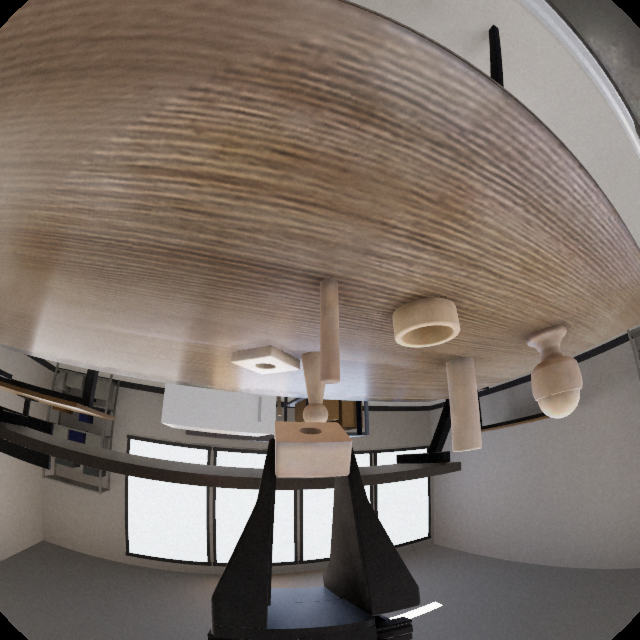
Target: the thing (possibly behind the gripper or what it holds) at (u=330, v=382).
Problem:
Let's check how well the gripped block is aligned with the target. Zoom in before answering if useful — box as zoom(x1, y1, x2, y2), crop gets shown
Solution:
zoom(220, 360, 360, 500)
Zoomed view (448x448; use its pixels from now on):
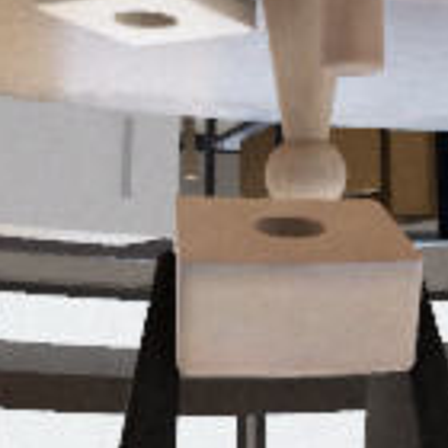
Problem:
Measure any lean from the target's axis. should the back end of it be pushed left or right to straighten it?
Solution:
right
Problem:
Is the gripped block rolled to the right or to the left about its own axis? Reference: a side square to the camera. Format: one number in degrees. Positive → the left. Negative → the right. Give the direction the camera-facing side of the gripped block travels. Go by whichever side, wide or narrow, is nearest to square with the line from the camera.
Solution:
-8
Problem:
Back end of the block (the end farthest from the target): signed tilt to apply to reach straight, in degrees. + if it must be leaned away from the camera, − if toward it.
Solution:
-21°
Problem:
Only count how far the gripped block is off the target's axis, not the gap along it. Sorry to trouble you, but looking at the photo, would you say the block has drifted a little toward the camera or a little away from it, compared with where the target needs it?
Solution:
away
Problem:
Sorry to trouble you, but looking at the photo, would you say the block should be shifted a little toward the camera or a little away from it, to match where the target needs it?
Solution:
toward
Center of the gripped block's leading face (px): x=290, y=226
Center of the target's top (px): x=352, y=70
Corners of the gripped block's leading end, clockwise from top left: x=175, y=195, x=377, y=198, x=428, y=260, x=178, y=259
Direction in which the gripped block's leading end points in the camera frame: [0.05, -1.00, 0.07]
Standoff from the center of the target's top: 21.0 mm
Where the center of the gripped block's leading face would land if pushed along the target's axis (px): x=291, y=75
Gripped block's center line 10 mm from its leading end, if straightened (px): x=290, y=300
